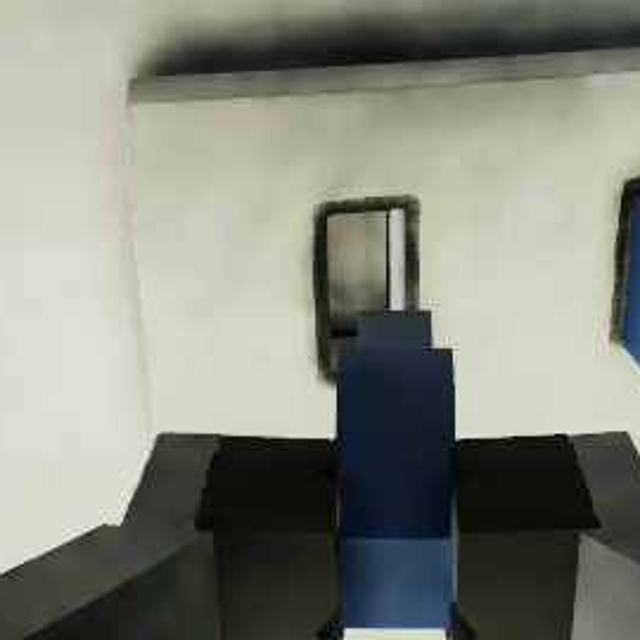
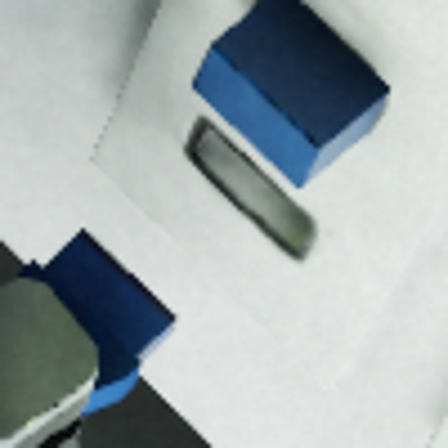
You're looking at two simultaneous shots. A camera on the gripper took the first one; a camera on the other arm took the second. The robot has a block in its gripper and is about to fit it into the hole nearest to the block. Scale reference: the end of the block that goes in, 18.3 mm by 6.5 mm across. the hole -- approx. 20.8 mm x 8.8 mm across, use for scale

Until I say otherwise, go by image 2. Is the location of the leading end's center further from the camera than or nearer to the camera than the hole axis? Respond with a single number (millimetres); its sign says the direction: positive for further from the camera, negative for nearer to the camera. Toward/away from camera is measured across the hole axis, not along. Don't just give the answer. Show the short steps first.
Image 2: leading end at [128, 280], hole at [250, 190]
Image 1: leading end at [394, 393], hole at [367, 295]
Let g be the gap along the axis, d the offset away from image 2's camera, and s the offset downward in image 2
s ≈ -1.3 mm
In image 2 it looks 20.8 mm out along the axis: 0.86 g + 0.51 d = 20.8
In image 1 it looks -1.1 mm across the axis (right is positive): -0.86 d - 0.51 s = -1.1
Solving: g = 23.0 mm, d = 2.1 mm
So: +2.1
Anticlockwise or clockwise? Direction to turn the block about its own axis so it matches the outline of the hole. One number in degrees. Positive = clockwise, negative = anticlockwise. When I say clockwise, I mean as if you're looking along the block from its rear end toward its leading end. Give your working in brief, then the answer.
Across its leading end, its midline runs from [81, 235] to [176, 325]
Matched to the hole, that would run from [81, 235] to [176, 324]
So it's rolled about 0°
So: 0
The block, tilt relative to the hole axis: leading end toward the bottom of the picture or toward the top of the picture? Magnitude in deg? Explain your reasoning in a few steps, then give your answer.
Leading end at [128, 280]
10 mm back along its center line: [78, 327]
If it were straight, that would be at [79, 321]
The difference has a component of 4.5 px toward the bottom of the picture
At about 7.25 px/mm, that's 4.5 / 7.25 = 0.6 mm
Its rear end leans asin(0.6 / 10) = 3° that way, so its leading end points toward the top of the picture
So: Up, 3°
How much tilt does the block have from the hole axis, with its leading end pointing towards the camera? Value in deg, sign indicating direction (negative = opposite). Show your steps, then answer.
Leading end at [128, 280]
10 mm back along its center line: [78, 327]
If it were straight, that would be at [79, 321]
The difference has a component of 6.7 px further from the camera
At about 3.47 px/mm, that's 6.7 / 3.47 = 1.9 mm
Its rear end leans asin(1.9 / 10) = 11° that way, so its leading end points nearer to the camera
So: +11
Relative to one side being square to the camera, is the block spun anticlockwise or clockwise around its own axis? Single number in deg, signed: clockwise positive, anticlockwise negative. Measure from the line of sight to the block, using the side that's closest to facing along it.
-10
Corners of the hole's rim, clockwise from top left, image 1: [326, 214], [406, 208], [405, 369], [330, 377]
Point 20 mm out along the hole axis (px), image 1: [405, 389]
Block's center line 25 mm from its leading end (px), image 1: [394, 573]
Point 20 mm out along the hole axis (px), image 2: [154, 270]
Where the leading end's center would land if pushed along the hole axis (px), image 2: [239, 187]
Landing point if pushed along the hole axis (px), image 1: [351, 283]
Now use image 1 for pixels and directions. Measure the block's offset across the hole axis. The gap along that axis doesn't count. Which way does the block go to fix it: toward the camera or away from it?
Away from the camera, 2.1 mm.
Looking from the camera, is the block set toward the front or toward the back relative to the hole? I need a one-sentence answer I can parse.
It is set toward the front.
